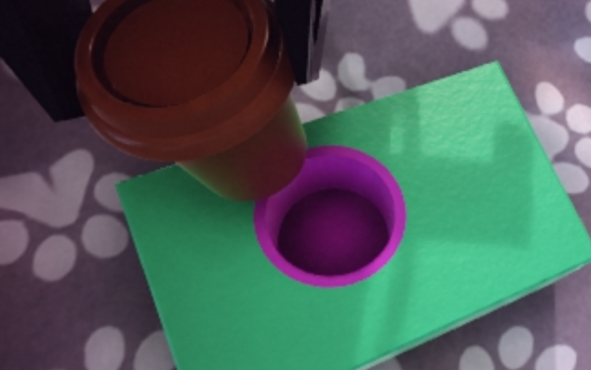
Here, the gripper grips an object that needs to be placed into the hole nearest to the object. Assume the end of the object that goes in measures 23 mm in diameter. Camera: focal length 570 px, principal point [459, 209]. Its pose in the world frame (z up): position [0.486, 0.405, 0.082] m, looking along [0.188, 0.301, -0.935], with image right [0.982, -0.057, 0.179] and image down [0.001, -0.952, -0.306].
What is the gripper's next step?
Tilt the object's back end 9 degrees right and 9 degrees to the near side, pivoting on its leading end. Move the object 10.7 mm right and 12.9 mm to the near side. Then push it straight in.
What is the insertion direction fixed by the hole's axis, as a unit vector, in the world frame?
[0.00, 0.00, -1.00]
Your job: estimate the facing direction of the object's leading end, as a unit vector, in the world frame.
[0.19, -0.11, -0.98]
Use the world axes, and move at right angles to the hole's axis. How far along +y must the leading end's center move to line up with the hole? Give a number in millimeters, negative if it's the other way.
-9.7
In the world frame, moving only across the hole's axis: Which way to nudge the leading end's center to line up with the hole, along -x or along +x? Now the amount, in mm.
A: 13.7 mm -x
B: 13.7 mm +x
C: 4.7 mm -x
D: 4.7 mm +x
B
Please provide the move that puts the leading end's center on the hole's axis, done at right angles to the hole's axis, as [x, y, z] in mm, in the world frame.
[13.7, -9.7, 0.0]
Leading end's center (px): [255, 156]
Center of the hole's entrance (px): [331, 213]
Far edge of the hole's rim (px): [315, 156]
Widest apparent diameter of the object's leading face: 111 px
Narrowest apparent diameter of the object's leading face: 90 px
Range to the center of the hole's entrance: 11.3 cm
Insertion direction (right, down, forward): [-0.18, 0.31, 0.94]
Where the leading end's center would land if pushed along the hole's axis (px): [259, 166]
